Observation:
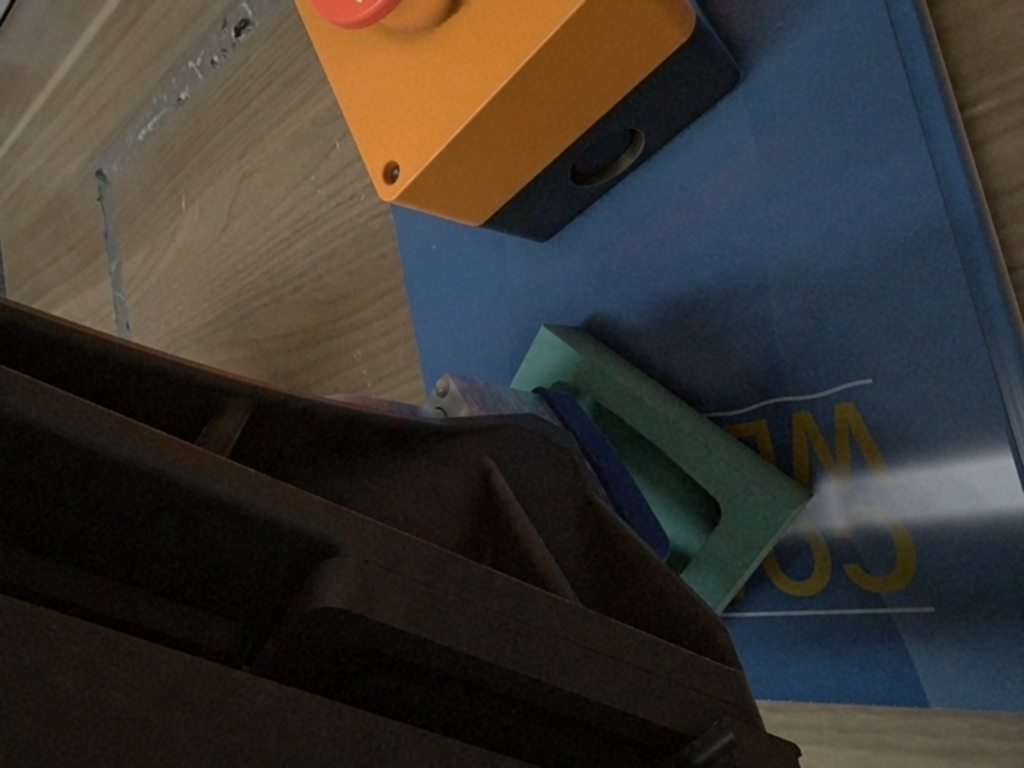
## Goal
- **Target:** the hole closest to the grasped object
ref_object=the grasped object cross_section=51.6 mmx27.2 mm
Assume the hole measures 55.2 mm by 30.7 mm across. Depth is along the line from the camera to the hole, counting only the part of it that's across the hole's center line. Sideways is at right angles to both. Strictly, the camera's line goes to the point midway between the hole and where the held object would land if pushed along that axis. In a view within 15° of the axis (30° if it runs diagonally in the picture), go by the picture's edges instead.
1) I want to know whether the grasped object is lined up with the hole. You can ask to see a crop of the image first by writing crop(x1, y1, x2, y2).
crop(470, 340, 830, 700)
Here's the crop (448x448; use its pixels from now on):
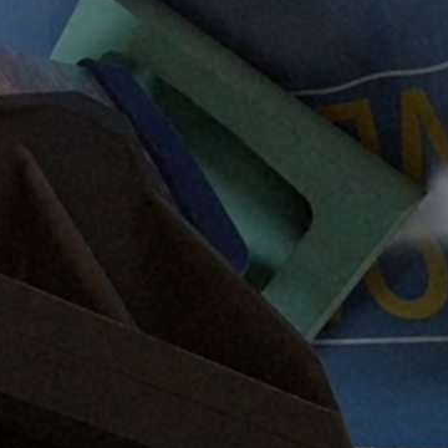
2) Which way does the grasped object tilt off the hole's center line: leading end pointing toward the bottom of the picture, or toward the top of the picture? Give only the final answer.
Down
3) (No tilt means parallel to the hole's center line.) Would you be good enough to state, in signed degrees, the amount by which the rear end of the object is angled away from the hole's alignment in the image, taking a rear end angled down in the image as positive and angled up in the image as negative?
-16°
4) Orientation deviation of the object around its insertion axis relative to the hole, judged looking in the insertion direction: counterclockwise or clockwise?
clockwise
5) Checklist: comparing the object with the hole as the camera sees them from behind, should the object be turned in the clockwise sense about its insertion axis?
No
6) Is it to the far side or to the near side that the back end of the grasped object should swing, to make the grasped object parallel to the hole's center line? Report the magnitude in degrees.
9° to the near side
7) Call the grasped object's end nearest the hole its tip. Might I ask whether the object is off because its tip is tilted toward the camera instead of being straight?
Yes
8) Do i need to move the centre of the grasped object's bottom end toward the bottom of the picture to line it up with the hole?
No
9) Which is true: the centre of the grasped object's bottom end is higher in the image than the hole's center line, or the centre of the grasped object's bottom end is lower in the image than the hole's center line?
Lower
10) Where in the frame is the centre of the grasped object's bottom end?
(149,192)
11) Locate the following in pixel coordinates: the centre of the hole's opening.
(171,174)
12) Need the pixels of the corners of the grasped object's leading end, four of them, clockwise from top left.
(128,56), (267,256), (172,350), (60,145)
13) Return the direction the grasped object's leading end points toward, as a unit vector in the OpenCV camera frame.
[0.76, 0.18, 0.62]
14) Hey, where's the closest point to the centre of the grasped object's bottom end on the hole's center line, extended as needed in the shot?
(146,181)
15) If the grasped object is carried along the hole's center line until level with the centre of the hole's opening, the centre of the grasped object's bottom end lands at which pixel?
(174,184)
